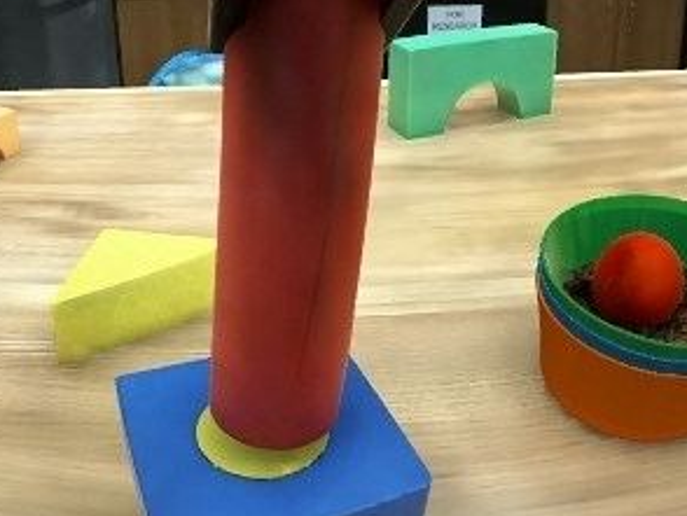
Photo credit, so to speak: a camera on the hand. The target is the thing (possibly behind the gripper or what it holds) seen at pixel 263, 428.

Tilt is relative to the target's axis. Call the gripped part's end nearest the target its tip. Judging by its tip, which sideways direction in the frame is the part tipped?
Left
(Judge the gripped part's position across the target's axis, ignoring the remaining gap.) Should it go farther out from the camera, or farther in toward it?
Farther in toward the camera, 3.5 mm.
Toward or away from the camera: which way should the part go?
Toward the camera
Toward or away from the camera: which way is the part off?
Away from the camera
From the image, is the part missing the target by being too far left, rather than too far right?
No
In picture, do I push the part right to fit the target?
No
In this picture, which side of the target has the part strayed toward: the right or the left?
It has strayed toward the right.
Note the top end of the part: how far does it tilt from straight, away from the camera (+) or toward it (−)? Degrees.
2°
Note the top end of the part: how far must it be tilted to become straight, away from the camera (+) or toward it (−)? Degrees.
-2°
